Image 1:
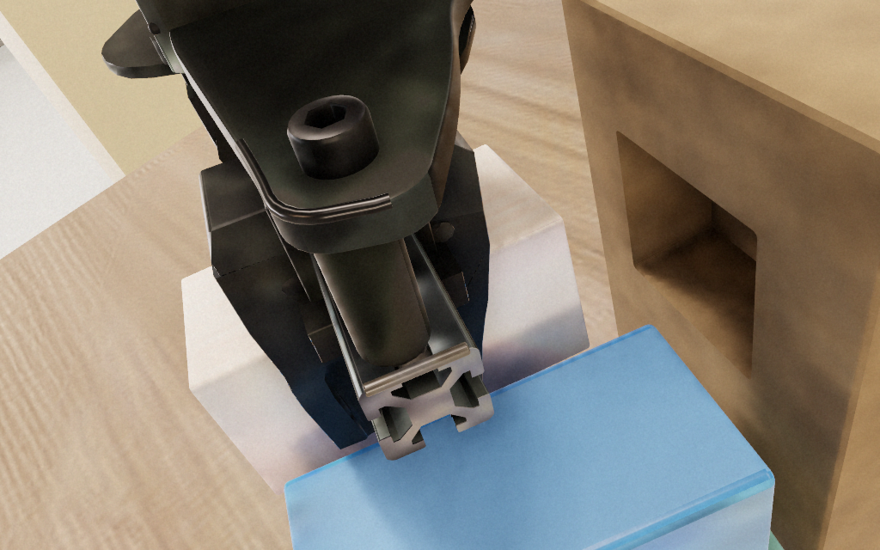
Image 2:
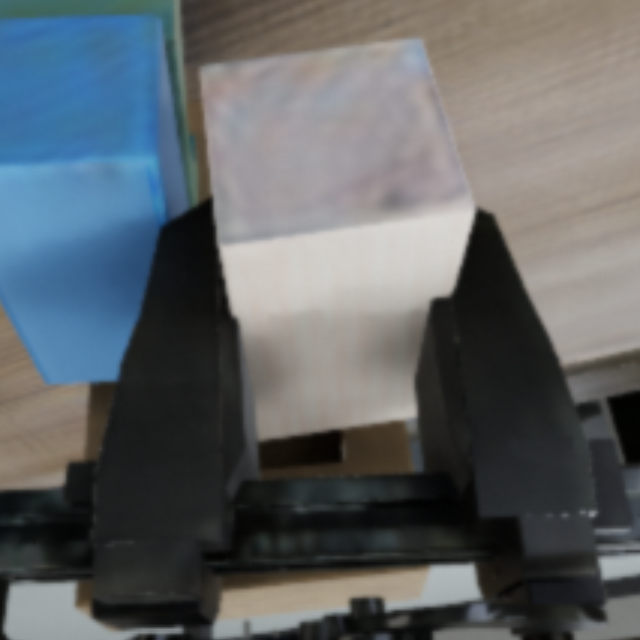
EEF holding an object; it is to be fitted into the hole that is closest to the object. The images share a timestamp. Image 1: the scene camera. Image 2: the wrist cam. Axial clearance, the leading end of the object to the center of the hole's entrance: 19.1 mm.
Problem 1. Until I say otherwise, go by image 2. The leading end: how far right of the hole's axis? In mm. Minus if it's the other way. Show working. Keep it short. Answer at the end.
Leading end at (325, 356), hole at (255, 393)
Gap along the axis ≈ 19.1 mm
Pushed straight in, it lands at (328, 399)
Its miss has a component of 71.0 px right
Scale that way ≈ 4.83 px/mm
Offset = 71.0 / 4.83 = 14.7 mm
Answer: 14.7
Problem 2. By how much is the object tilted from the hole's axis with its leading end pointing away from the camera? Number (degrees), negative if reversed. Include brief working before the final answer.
If it were straight, the object would be seen about 28° from end-on
It's seen about 27° from end-on
Its tail end leans 28 - 27 = 1° closer to the camera, so its leading end points farther from the camera
Answer: 1
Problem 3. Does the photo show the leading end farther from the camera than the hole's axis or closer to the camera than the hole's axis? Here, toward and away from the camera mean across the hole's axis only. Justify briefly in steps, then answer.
Image 2: leading end at (325, 356), hole at (255, 393)
Image 1: leading end at (537, 243), hole at (682, 253)
Let g be the gap along the axis, d the offset away from image 2's camera, and s the offset to the right in image 2
s ≈ 14.7 mm
In image 2 it looks 3.4 mm out along the axis: 0.44 g + 0.89 d - 0.09 s = 3.4
In image 1 it looks 20.4 mm out along the axis: 0.92 g + 0.29 d + 0.27 s = 20.4
Solving: g = 19.2 mm, d = -4.2 mm
Answer: closer
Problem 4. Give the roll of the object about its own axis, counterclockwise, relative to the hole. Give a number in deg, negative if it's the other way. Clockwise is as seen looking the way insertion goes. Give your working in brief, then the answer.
Across its leading end, its midline runs from (247, 368) to (403, 344)
Matched to the hole, that would run from (247, 364) to (404, 348)
So it's rolled about 3° counterclockwise
Answer: 3
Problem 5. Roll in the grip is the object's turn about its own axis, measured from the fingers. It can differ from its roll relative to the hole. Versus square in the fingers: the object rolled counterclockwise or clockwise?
counterclockwise
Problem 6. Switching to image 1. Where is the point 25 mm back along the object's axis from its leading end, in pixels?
(411, 304)
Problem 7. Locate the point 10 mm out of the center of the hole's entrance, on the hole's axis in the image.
(630, 280)
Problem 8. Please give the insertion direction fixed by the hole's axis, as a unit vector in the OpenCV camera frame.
[0.89, -0.45, 0.08]
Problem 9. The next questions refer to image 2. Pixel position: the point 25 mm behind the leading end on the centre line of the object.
(322, 285)
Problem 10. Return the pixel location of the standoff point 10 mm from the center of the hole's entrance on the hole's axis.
(250, 371)
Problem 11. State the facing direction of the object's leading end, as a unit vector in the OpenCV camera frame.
[0.04, 0.51, 0.86]
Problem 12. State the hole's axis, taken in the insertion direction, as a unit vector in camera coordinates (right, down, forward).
[0.04, 0.53, 0.85]
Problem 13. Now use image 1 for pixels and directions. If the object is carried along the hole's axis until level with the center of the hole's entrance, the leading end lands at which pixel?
(630, 196)
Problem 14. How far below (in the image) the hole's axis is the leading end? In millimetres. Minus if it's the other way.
-13.0
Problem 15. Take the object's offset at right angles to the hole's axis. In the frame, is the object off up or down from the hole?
up
